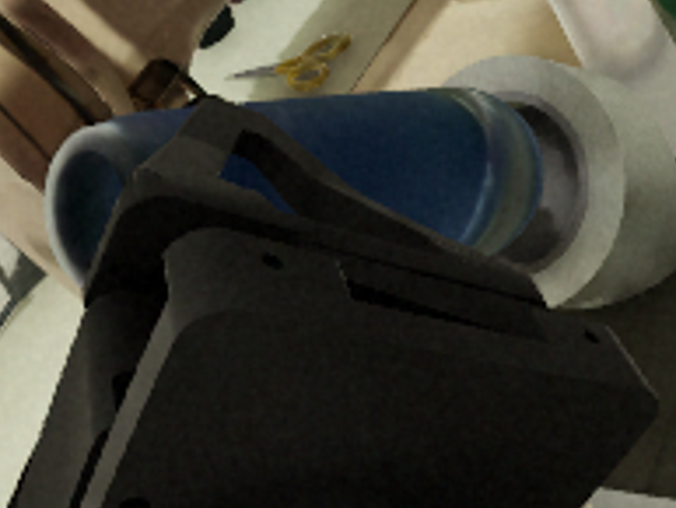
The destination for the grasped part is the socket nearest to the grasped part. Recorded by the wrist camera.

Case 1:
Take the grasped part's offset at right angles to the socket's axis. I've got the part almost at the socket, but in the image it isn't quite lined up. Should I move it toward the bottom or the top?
bottom
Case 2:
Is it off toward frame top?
Yes
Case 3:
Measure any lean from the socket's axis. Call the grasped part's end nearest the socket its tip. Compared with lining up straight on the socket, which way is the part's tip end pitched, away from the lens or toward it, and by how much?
Away from the lens, 3°
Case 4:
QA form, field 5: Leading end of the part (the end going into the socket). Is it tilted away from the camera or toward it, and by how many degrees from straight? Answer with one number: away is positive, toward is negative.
3°
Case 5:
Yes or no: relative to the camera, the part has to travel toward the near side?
No
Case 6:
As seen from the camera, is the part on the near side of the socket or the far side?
near
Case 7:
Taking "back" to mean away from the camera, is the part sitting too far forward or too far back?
too far forward
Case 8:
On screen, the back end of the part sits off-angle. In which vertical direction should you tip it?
Up
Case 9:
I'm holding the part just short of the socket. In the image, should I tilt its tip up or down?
Down
